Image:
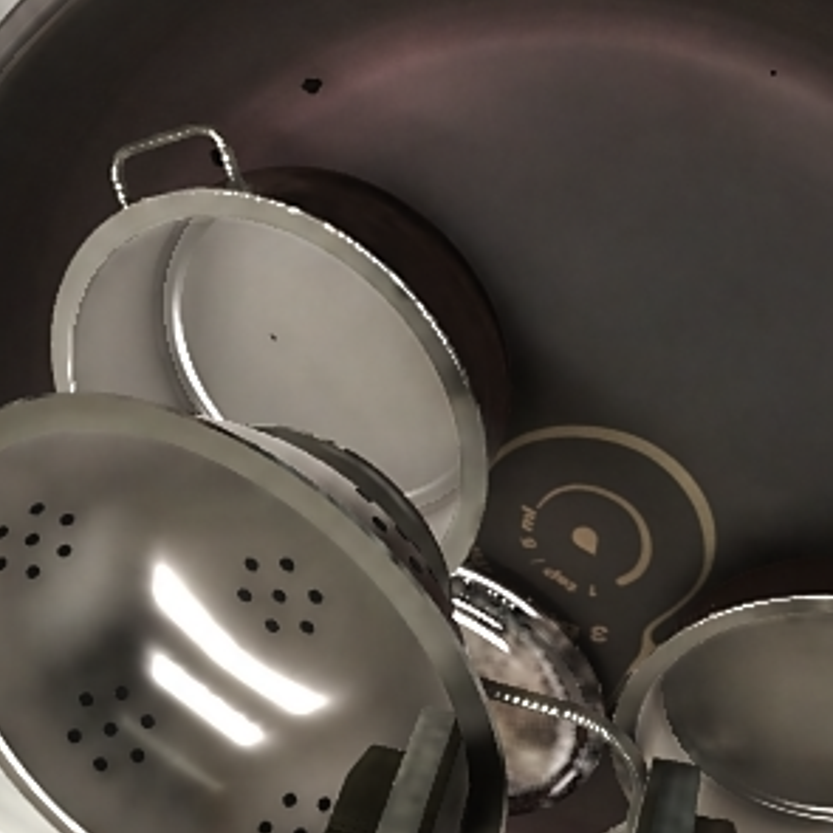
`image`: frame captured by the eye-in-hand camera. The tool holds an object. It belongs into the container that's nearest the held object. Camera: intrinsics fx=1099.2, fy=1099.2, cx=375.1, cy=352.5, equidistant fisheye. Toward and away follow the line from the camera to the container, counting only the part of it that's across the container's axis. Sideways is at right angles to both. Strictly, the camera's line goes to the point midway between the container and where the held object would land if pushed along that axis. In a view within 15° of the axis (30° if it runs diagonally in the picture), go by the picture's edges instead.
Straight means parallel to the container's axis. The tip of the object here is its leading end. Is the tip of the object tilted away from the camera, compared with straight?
Yes
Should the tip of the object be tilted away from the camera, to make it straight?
No
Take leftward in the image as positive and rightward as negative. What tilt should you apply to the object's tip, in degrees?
3.1°
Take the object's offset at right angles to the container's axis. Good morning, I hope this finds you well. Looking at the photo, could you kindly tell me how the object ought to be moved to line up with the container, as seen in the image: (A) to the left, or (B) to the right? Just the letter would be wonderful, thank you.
A
